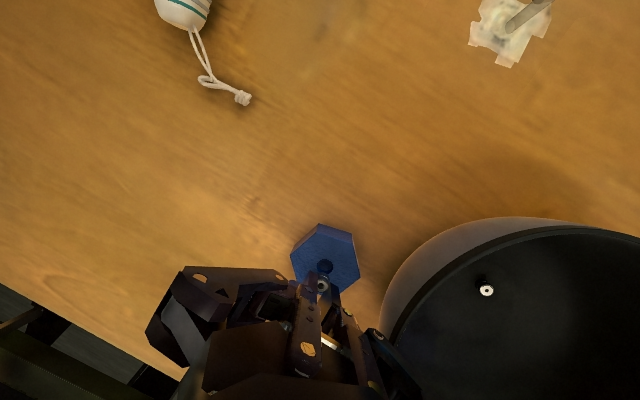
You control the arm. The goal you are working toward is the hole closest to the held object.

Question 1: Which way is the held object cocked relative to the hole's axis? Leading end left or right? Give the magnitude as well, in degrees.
Right, 0.8°
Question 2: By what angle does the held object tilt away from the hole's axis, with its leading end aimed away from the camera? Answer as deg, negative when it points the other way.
-0.4
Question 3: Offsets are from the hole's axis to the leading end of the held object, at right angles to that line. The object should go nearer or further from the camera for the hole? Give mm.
Nearer, 3.3 mm.
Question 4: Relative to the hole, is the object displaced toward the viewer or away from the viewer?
Away from the viewer
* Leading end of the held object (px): (322, 278)
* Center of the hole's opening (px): (324, 266)
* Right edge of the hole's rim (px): (333, 268)
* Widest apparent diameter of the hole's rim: 17 px
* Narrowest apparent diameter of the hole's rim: 15 px
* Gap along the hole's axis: 12.5 mm
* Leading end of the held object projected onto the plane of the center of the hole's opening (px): (323, 270)
